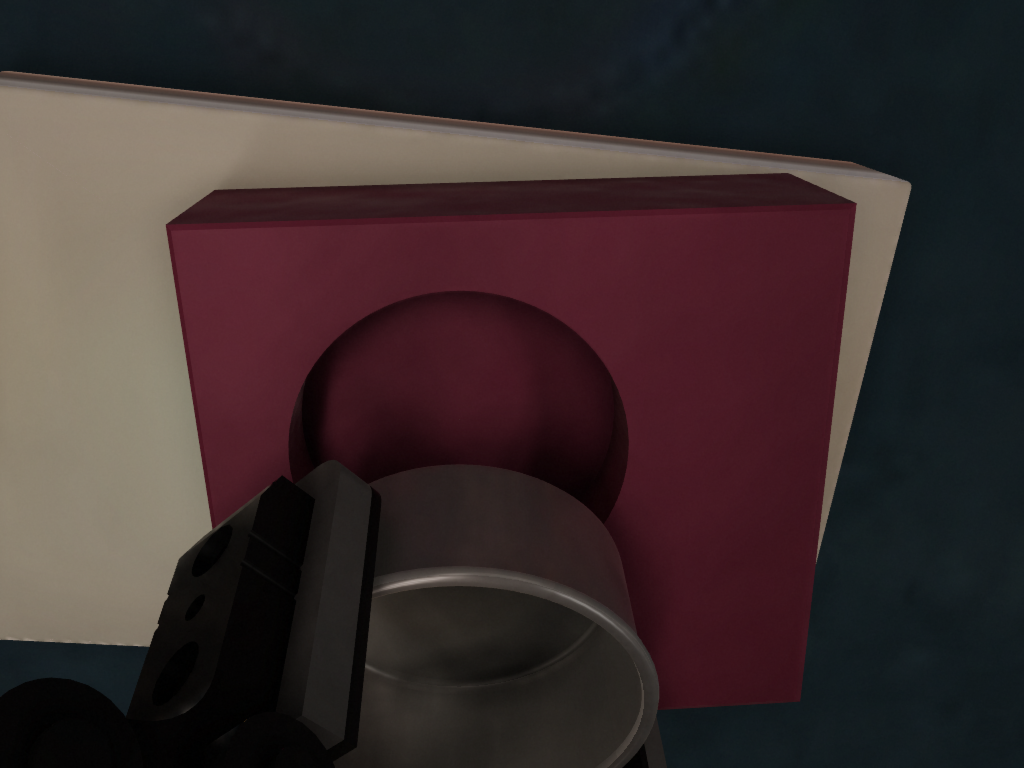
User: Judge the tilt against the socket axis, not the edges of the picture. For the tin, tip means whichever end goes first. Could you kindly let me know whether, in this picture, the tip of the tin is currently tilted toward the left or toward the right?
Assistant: The tip is tilted toward the right.

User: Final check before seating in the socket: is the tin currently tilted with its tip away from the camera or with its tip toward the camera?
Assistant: It is tilted with its tip 14.7° toward the camera.

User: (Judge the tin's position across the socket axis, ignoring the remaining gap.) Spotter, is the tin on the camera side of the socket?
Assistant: No

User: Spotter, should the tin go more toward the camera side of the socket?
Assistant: Yes

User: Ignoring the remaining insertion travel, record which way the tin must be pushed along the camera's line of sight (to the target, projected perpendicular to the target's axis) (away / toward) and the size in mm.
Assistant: Toward, 16.7 mm
